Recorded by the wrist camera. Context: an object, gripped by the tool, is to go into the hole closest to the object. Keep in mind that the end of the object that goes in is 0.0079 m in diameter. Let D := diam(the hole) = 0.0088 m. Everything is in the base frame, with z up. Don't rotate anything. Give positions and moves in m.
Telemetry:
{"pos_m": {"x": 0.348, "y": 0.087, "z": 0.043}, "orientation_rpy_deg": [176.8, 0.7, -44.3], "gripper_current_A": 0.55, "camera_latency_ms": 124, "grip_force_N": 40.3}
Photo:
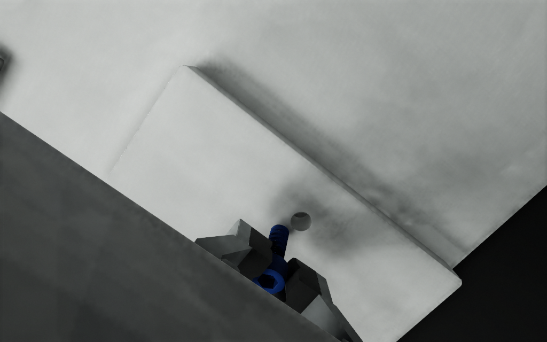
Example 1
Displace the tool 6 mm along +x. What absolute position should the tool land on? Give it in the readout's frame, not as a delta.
{"x": 0.354, "y": 0.087, "z": 0.043}
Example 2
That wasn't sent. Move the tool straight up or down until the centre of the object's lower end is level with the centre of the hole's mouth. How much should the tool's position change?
{"x": 0.000, "y": 0.000, "z": -0.002}
